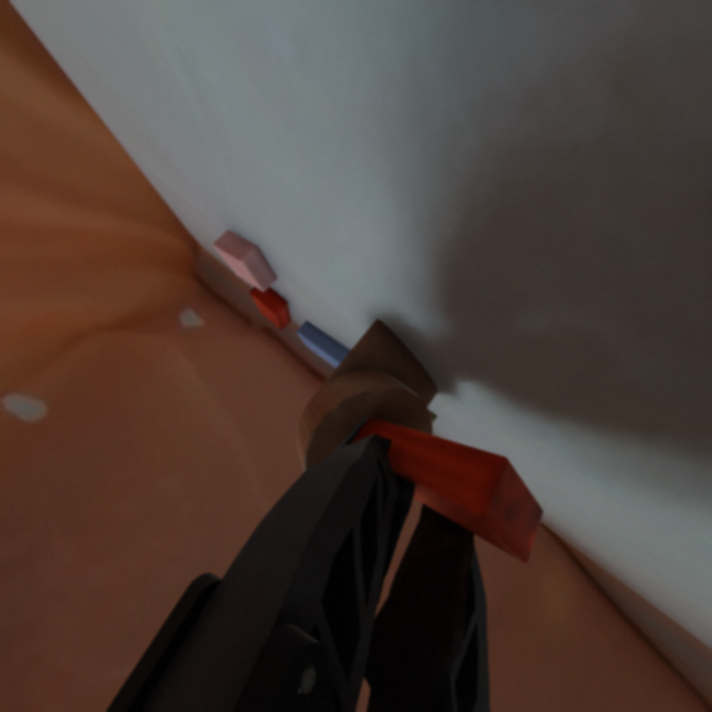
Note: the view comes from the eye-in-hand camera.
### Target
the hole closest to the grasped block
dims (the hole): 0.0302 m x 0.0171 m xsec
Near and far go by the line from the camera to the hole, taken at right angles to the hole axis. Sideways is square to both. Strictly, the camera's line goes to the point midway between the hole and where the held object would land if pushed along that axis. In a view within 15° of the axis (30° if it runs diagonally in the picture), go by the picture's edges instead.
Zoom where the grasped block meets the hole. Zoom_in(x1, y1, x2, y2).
zoom_in(310, 382, 640, 712)
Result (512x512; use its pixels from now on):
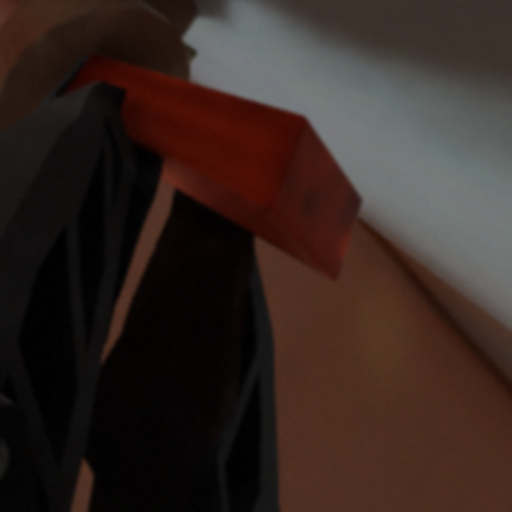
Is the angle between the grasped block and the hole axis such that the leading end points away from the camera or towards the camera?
away
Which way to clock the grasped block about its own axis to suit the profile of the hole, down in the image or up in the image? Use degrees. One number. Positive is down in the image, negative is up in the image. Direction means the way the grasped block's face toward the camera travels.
8
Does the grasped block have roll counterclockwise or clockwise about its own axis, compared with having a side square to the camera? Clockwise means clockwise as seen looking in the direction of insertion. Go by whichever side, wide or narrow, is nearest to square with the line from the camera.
clockwise
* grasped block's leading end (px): [104, 105]
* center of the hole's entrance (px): [99, 105]
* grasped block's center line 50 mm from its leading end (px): [273, 179]
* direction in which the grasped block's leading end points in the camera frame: [-0.54, 0.02, 0.84]
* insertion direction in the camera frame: [-0.36, -0.31, 0.88]
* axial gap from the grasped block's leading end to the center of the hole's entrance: 4 mm
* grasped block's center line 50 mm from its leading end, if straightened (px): [227, 280]
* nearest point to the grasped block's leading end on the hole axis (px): [105, 113]
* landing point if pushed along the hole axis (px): [99, 97]
